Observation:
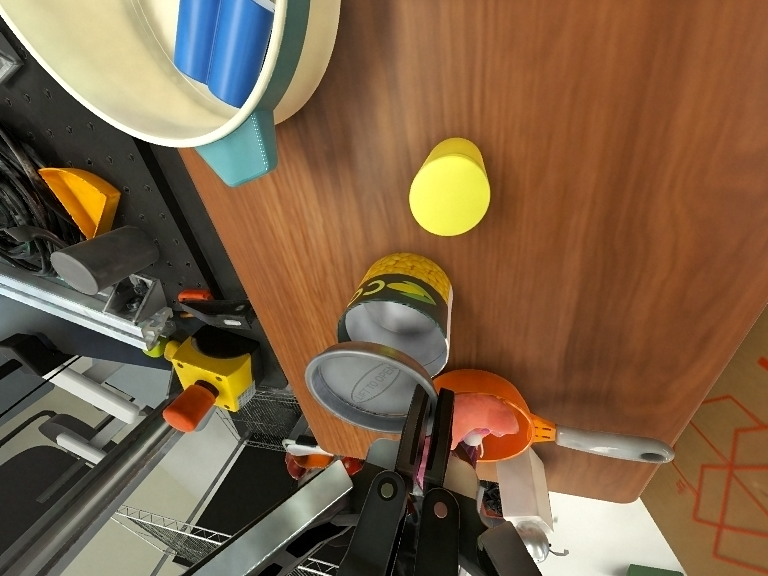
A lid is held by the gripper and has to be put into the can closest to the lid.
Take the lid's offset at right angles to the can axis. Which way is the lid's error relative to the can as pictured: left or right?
Left
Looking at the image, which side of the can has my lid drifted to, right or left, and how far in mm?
Left, 2 mm
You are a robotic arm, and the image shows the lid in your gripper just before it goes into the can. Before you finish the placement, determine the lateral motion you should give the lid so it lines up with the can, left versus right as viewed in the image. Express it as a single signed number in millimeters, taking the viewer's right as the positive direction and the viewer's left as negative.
+2 mm
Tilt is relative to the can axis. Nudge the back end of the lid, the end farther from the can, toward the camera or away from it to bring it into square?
Toward the camera
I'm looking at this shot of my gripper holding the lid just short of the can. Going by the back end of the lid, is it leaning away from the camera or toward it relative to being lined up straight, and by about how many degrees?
Away from the camera, 6°
